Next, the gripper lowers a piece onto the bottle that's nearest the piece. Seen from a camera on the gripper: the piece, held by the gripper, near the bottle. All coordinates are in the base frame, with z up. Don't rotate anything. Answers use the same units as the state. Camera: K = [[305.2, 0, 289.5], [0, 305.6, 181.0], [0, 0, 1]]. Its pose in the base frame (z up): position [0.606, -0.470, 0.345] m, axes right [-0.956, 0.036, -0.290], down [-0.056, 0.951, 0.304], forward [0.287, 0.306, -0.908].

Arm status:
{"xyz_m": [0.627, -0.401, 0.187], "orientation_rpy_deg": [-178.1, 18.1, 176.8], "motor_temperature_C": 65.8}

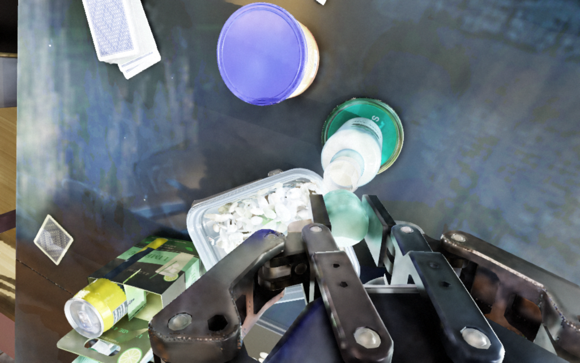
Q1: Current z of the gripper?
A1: 0.187
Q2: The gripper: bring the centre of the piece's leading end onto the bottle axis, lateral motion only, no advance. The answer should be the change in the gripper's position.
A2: [0.003, -0.009, 0.000]
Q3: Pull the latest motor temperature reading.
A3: 65.8 C
